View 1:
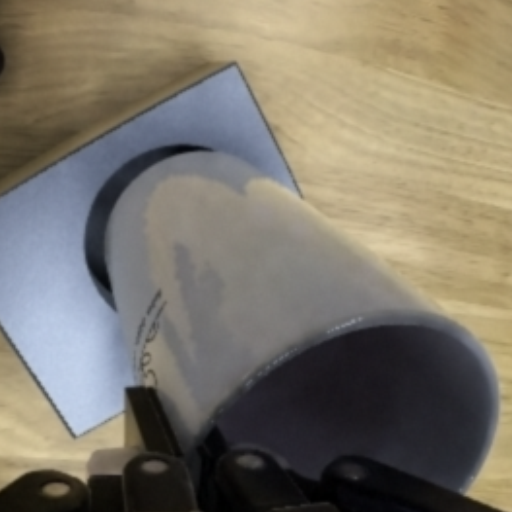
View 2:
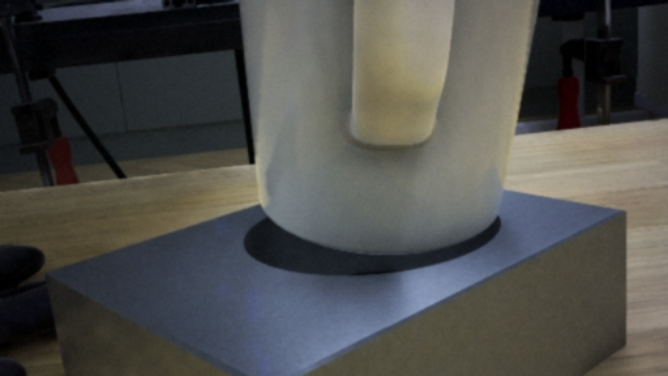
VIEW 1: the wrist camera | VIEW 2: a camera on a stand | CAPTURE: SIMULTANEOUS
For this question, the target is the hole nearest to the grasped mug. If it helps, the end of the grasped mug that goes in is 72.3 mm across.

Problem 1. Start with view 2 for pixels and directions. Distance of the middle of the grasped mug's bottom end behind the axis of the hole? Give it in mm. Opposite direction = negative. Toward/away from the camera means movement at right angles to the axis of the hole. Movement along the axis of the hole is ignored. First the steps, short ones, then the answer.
View 2: leading end at [378, 199], hole at [370, 226]
View 1: leading end at [195, 239], hole at [181, 241]
Let g be the gap along the axis, d the offset away from view 2's camera, and s the offset to the right in view 2
s ≈ 2.9 mm
In view 2 it looks 7.7 mm out along the axis: 0.95 g + 0.32 d = 7.7
In view 1 it looks 4.6 mm across the axis (right is positive): 0.83 d + 0.56 s = 4.6
Solving: g = 6.9 mm, d = 3.6 mm
=> +3.6
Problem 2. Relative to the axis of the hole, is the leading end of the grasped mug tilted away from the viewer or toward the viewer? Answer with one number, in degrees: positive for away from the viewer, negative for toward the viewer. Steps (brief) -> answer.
If it were straight, the grasped mug would be seen about 73° from end-on
It's seen about 64° from end-on
Its tail end leans 73 - 64 = 9° toward the viewer, so its leading end points away from the viewer
=> +9
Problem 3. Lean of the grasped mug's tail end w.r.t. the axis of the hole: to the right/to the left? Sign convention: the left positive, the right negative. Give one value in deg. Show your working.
Leading end at [378, 199]
50 mm back along its center line: [386, 27]
If it were straight, that would be at [364, 23]
The difference has a component of 20.8 px to the right
At about 3.76 px/mm, that's 20.8 / 3.76 = 5.5 mm
Its tail end leans asin(5.5 / 50) = 6° that way, so its leading end points to the left
=> -6
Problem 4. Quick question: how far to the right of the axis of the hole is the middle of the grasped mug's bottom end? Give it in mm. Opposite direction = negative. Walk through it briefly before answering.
Leading end at [378, 199], hole at [370, 226]
Gap along the axis ≈ 6.9 mm
Pushed straight in, it lands at [380, 222]
Its miss has a component of 10.1 px to the right
Scale that way ≈ 3.48 px/mm
Offset = 10.1 / 3.48 = 2.9 mm
=> +2.9
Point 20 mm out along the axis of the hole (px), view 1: [193, 255]
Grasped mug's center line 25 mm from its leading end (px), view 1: [216, 269]
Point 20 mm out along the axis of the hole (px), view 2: [365, 159]
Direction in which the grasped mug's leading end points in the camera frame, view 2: [-0.01, 0.91, 0.42]
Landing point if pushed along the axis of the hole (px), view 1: [191, 234]
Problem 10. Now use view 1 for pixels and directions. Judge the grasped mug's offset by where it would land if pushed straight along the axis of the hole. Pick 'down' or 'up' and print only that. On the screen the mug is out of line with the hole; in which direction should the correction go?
down
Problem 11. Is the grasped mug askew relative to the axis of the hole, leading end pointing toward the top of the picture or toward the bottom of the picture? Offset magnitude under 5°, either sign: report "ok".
Up
